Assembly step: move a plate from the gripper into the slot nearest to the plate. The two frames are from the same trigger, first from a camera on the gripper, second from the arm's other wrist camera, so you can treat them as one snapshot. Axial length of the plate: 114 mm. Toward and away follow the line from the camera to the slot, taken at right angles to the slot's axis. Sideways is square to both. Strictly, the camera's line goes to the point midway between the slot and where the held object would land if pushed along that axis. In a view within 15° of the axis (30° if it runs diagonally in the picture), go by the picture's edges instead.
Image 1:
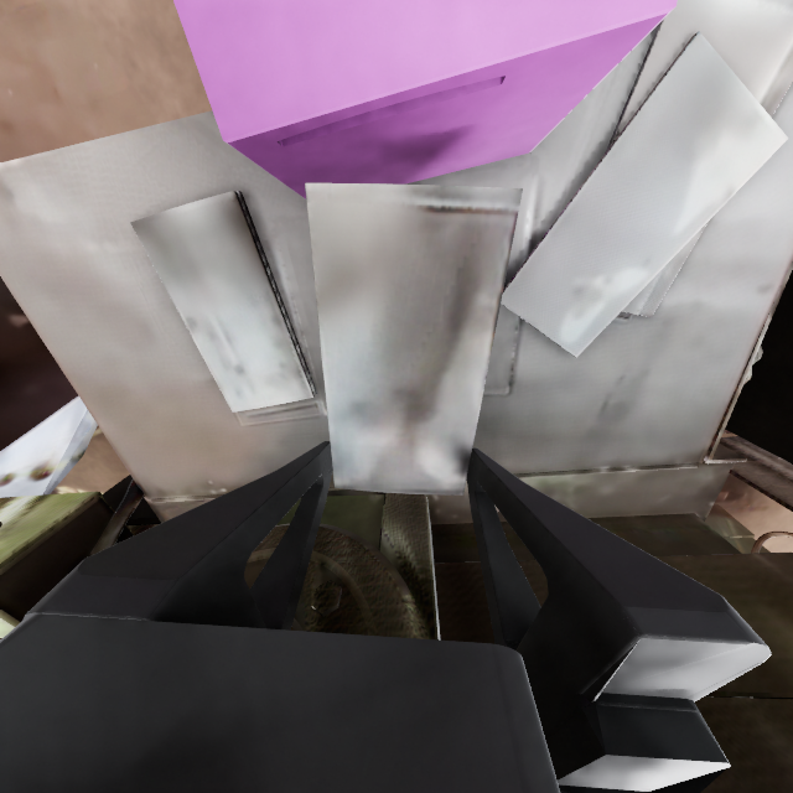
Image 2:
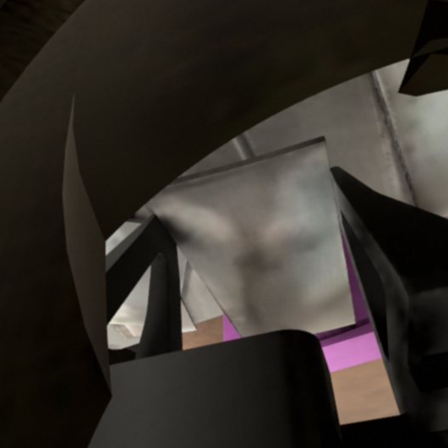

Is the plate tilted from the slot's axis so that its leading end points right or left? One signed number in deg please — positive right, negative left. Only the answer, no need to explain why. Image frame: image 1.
13
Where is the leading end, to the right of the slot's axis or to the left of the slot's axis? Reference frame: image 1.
right
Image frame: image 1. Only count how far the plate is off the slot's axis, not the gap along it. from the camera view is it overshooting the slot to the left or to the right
to the right
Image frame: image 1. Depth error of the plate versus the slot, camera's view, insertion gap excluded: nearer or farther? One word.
nearer
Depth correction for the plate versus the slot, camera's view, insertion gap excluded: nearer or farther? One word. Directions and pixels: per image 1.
farther
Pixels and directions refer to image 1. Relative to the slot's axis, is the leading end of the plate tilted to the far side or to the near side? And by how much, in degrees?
0°
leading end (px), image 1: [412, 186]
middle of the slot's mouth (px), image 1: [385, 112]
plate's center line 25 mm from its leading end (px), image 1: [408, 284]
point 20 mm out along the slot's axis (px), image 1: [399, 202]
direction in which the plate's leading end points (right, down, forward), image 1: [0.03, -0.90, -0.44]
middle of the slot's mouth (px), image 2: [318, 337]
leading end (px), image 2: [299, 333]
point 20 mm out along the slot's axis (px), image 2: [304, 323]
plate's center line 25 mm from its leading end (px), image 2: [289, 310]
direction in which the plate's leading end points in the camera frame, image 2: [0.25, 0.58, 0.78]
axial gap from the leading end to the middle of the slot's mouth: 18.0 mm
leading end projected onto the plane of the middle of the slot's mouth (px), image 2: [312, 345]
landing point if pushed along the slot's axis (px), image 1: [401, 99]
